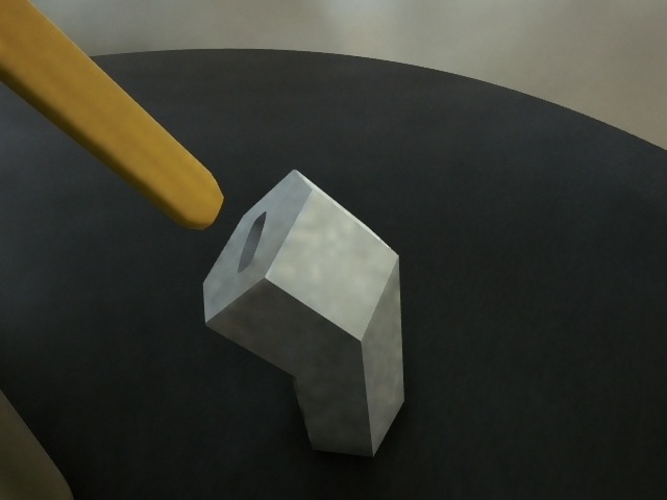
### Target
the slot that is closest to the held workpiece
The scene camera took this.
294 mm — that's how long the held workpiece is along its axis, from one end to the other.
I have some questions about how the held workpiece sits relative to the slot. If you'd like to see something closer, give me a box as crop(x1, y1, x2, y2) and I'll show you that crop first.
crop(10, 0, 360, 350)
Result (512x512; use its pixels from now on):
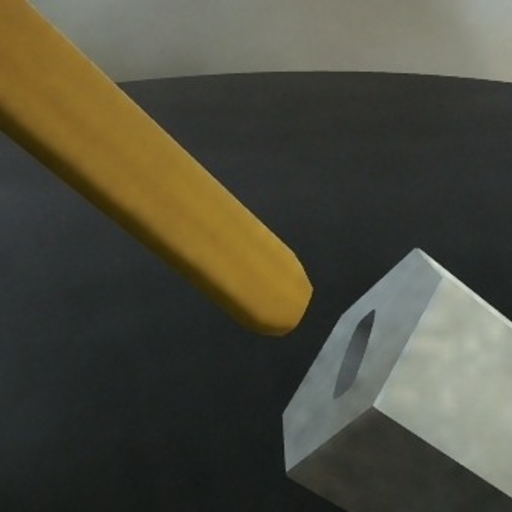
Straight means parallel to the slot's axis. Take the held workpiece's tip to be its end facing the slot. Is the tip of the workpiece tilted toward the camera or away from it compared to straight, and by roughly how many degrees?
Away from the camera, 6°
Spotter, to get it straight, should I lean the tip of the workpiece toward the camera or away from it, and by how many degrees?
Toward the camera, 6°
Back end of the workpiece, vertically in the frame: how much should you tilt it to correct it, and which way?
5°, down
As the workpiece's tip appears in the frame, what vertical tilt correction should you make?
Tip tilted up
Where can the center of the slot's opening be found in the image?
[354, 352]
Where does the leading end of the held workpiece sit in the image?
[297, 311]
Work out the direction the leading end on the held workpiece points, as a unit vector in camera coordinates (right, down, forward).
[0.63, 0.60, 0.50]
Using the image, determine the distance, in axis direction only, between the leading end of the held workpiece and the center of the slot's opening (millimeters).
12.7 mm
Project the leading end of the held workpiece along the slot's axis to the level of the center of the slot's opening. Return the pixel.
[355, 351]
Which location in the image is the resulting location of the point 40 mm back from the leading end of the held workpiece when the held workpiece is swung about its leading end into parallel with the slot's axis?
[77, 159]
